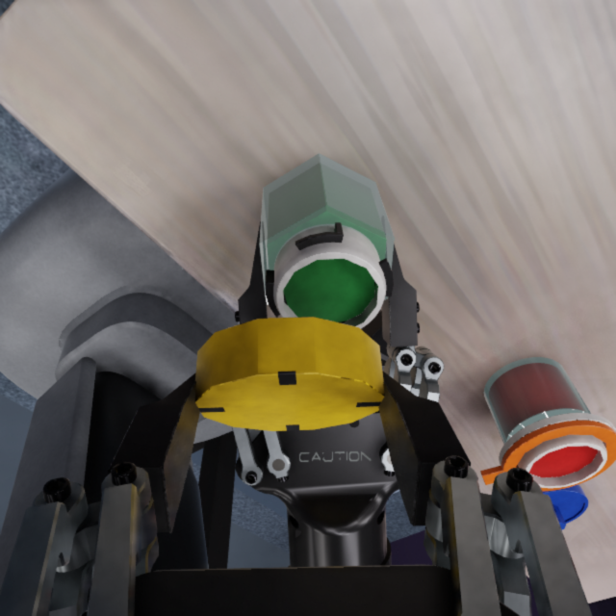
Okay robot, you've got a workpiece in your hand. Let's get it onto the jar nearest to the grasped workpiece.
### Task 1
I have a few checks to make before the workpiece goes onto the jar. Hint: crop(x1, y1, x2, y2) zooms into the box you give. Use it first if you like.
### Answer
crop(110, 150, 440, 480)
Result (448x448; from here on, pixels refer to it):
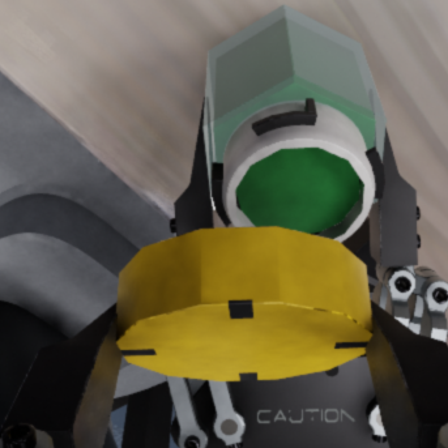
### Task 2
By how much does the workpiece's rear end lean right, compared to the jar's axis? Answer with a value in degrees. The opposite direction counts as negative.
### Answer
-1.4
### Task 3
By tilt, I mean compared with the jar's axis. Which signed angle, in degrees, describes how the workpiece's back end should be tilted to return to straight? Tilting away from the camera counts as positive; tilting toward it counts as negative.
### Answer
-22.1°
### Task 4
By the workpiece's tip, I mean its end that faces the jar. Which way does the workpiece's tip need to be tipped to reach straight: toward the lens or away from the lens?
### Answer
Away from the lens, by 22.1°.
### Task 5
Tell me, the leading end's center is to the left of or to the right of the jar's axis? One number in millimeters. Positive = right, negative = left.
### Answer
-17
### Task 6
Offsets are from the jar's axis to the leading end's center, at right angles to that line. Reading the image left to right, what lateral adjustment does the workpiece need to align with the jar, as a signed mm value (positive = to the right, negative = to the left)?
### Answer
+17 mm
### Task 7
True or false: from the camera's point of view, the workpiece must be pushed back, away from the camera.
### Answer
True
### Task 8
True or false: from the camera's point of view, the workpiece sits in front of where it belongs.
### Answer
True
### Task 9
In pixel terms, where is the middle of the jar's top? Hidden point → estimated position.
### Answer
[299, 201]
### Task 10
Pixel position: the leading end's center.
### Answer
[244, 280]
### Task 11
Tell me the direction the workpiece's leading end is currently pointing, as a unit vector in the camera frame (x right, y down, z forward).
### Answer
[-0.04, -0.88, 0.48]
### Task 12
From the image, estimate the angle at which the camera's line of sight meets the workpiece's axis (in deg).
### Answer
67.3
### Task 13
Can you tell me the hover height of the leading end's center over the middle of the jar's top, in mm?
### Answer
33
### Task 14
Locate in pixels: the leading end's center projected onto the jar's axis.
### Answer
[309, 279]
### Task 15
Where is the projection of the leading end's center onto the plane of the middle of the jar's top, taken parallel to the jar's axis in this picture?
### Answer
[242, 201]
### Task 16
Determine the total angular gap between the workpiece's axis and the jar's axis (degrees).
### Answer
22.1
